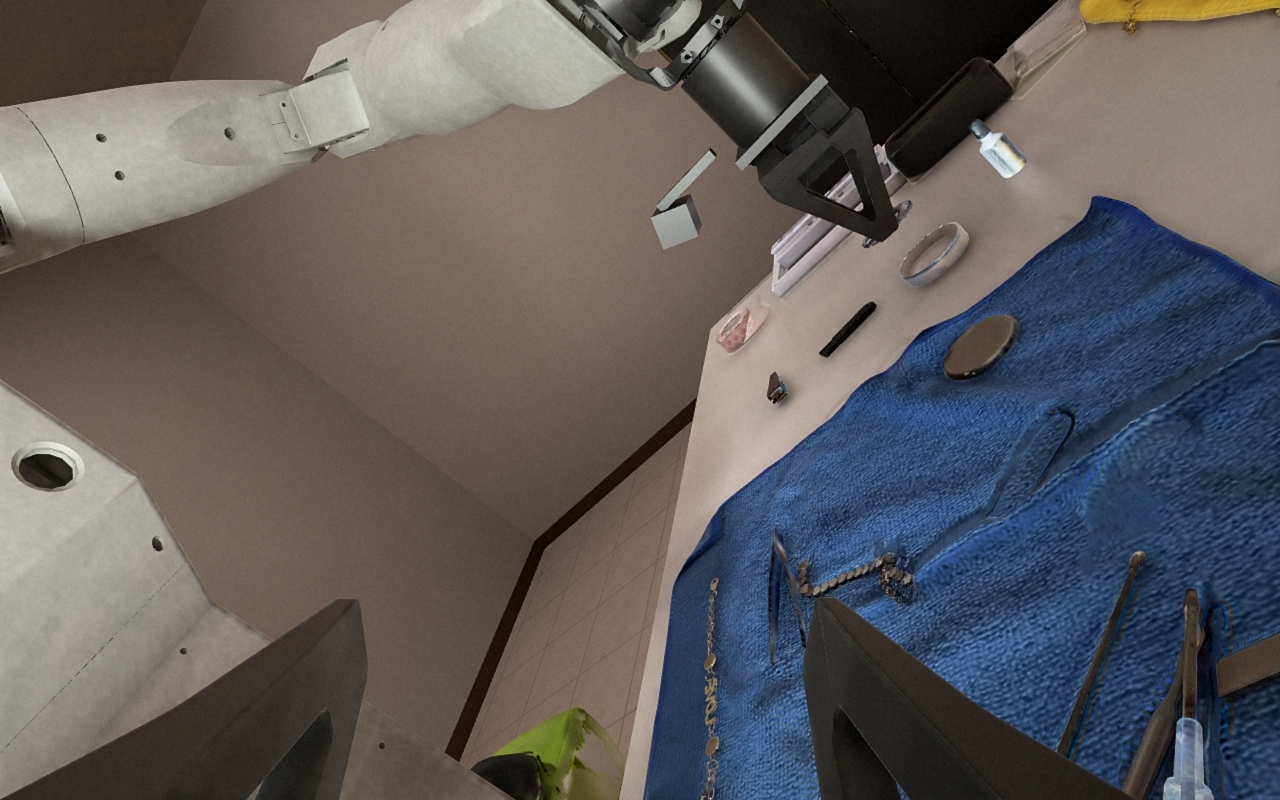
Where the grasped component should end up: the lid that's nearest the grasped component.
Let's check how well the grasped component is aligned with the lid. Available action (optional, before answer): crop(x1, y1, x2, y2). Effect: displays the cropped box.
crop(830, 180, 970, 320)
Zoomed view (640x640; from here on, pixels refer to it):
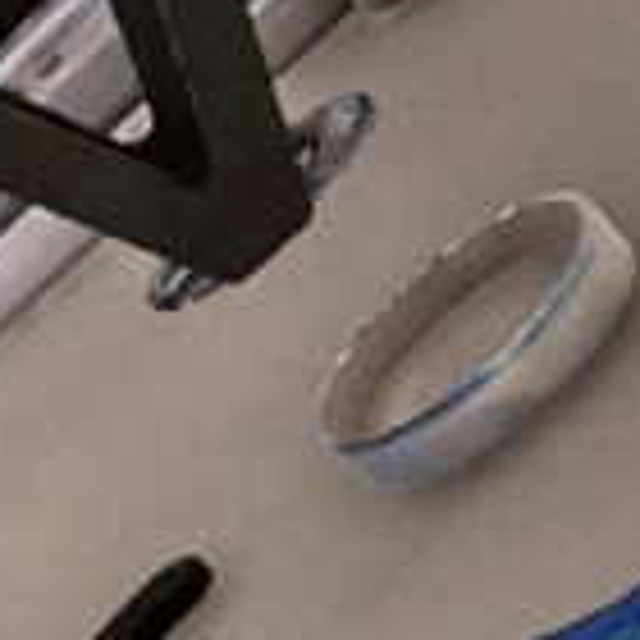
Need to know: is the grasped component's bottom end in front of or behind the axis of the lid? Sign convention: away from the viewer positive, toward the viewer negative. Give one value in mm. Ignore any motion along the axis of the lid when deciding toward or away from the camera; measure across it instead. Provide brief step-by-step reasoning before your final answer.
Leading end at x=266, y=211, lid at x=449, y=320
Gap along the axis ≈ 30.1 mm
Pushed straight in, it lands at x=409, y=355
Its miss has a component of 0.7 px away from the viewer
Scale that way ≈ 2.47 px/mm
Offset = 0.7 / 2.47 = 0.3 mm
Answer: +0.3
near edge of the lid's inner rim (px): x=490, y=361
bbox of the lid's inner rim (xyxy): [321, 199, 581, 439]
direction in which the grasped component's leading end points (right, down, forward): [0.75, 0.64, 0.17]
